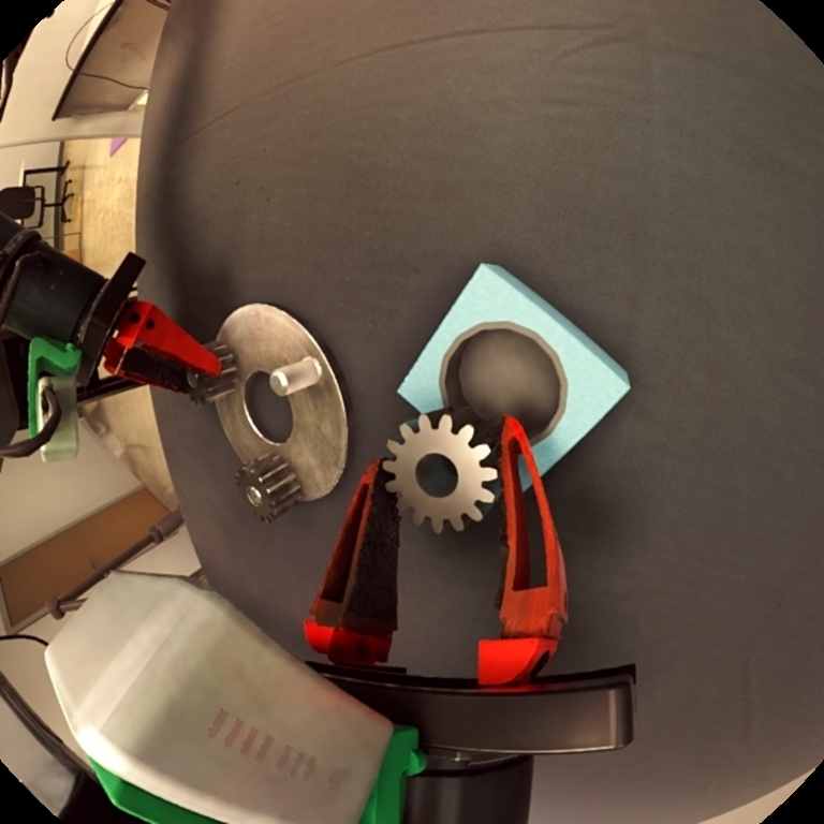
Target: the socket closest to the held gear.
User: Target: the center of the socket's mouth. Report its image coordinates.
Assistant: (500, 388)
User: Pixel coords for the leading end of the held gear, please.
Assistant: (460, 459)
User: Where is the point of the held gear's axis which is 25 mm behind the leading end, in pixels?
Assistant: (436, 475)
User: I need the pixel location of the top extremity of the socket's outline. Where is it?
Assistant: (504, 328)
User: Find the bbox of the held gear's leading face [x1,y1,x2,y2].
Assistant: [412, 406, 512, 508]
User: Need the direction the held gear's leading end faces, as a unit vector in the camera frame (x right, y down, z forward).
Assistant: [0.44, -0.11, 0.89]
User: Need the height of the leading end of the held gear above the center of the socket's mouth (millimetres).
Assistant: 6 mm
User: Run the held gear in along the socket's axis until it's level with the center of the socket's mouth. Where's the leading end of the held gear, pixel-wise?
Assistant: (466, 452)
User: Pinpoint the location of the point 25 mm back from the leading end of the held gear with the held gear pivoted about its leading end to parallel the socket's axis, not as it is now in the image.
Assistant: (433, 490)
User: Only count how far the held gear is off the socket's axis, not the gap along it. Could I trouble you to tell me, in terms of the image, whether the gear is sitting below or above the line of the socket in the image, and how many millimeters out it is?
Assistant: Below, 29 mm
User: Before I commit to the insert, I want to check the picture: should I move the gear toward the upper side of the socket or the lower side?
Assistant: Move it toward the upper side in the picture.
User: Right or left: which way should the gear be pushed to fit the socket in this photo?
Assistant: It should be pushed to the right.
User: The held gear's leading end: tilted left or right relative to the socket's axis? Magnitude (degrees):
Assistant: left, 2°
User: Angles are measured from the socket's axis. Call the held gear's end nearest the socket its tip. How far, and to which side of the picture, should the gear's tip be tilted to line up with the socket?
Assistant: 2° to the right
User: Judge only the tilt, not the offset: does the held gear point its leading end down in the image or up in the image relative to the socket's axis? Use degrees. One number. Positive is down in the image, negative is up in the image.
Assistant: 13
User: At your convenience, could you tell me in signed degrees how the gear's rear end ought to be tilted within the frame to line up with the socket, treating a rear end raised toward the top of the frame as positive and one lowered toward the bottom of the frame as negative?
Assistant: -13°
